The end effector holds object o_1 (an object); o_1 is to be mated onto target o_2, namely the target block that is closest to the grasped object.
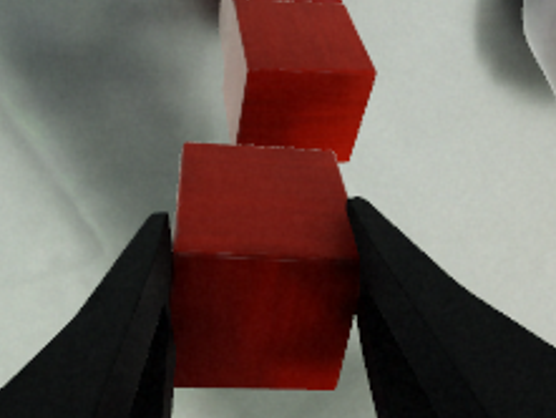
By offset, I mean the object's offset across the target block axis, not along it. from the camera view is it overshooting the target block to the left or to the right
to the left
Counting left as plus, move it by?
-15.9 mm
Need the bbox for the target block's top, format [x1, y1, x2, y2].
[232, 69, 380, 166]
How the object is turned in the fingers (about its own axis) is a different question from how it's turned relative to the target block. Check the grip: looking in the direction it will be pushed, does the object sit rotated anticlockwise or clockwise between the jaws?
It sits rotated clockwise between the jaws.
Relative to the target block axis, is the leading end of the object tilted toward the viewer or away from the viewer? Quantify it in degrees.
away, 12°
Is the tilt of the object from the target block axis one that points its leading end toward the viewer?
no
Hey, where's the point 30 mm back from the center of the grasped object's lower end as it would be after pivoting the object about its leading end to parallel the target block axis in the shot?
[273, 344]
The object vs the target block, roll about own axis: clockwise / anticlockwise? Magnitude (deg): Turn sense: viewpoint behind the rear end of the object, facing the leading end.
0°
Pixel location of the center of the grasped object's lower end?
[251, 205]
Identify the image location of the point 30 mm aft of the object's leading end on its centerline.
[261, 323]
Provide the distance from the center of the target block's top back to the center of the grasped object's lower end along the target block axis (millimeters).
22.8 mm
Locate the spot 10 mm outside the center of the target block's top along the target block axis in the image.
[311, 150]
